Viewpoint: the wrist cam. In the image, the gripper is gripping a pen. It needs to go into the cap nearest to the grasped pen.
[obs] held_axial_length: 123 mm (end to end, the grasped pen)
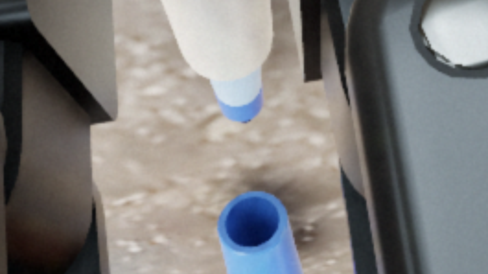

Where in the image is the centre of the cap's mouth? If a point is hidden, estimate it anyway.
[252, 221]
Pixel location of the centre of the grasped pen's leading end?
[245, 118]
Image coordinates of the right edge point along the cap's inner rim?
[278, 213]
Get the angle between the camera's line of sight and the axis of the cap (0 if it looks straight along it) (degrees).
31°
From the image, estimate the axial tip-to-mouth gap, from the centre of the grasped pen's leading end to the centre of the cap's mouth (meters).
0.0339 m
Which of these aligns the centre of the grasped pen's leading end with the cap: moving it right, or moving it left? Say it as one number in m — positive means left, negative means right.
+0.0033
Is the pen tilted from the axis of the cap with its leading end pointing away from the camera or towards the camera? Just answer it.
Away
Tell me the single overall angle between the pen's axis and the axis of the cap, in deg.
13°
